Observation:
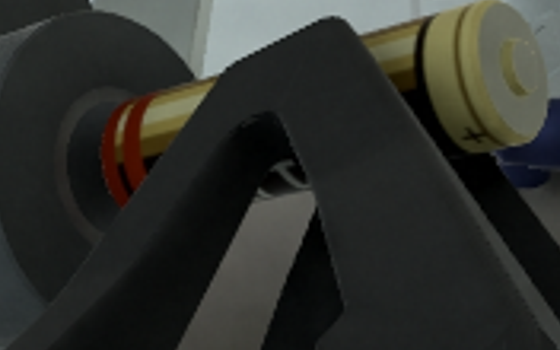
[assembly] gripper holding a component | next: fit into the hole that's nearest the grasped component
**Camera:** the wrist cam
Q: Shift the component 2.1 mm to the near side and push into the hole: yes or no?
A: No. Swing the component's tail end 3.0° to the near side, pivoting on its leading end. Then make that move, and guide it straight in.
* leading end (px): [140, 162]
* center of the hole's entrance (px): [118, 169]
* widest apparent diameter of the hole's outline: 138 px
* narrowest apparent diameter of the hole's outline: 98 px
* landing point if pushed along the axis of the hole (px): [131, 164]
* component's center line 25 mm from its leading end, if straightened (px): [309, 119]
